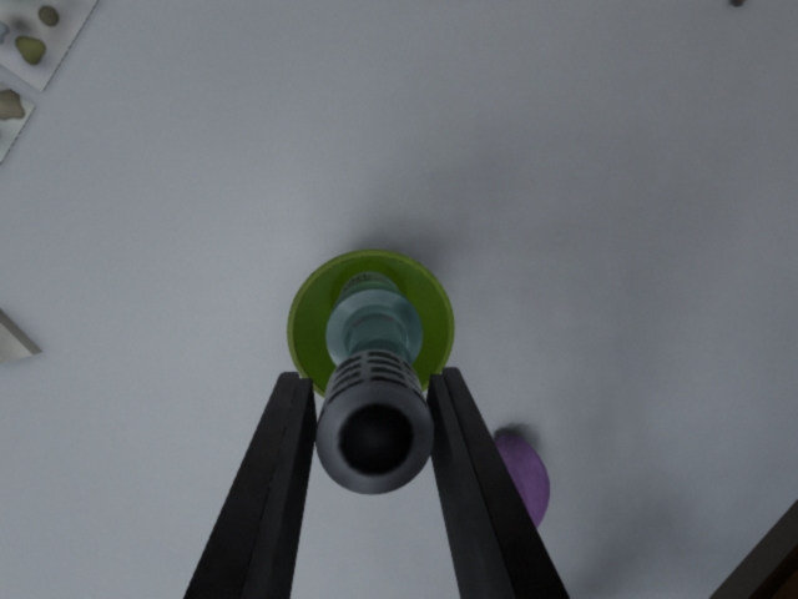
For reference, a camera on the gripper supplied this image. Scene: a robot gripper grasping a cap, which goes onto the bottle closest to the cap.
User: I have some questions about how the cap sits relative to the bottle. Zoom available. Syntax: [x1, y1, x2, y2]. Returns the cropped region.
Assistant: [260, 290, 490, 520]
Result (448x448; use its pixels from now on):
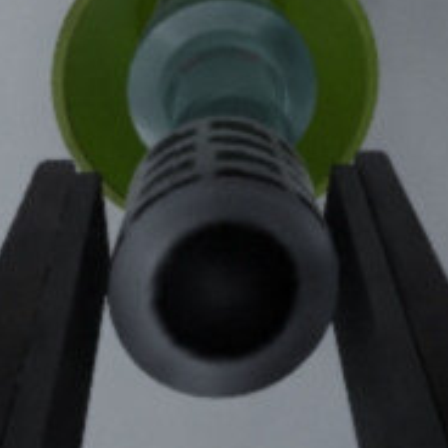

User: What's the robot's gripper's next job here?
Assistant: Tilt the cap's rear end 6° away from the viewer, pivoting on its leading end. Move the cap 3 mm to the right and 6 mm toward the viewer. Then push it straight on.
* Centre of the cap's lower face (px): (221,206)
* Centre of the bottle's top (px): (232,147)
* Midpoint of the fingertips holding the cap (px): (218,213)
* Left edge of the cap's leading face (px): (127,220)
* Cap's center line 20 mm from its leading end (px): (225,275)
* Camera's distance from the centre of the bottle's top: 9.2 cm
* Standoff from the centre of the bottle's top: 7 mm
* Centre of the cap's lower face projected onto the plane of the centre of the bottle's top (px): (219,183)
